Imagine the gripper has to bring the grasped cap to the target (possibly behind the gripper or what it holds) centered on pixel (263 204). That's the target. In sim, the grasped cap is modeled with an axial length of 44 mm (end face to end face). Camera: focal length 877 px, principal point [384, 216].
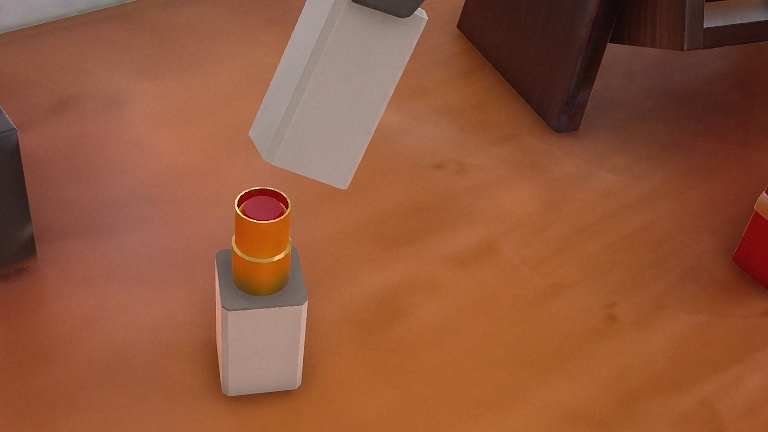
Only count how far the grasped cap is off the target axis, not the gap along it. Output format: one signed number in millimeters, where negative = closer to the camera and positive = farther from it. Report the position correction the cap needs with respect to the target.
-6
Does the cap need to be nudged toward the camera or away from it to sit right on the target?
Toward it
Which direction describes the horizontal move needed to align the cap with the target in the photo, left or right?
Left
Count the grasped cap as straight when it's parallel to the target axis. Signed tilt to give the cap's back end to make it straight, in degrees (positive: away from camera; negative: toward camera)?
-23°
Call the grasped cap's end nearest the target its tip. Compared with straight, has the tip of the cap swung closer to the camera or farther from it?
closer
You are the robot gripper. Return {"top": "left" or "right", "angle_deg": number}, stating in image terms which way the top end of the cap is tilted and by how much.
{"top": "right", "angle_deg": 21}
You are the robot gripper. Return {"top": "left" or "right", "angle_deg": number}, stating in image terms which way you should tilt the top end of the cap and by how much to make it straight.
{"top": "left", "angle_deg": 21}
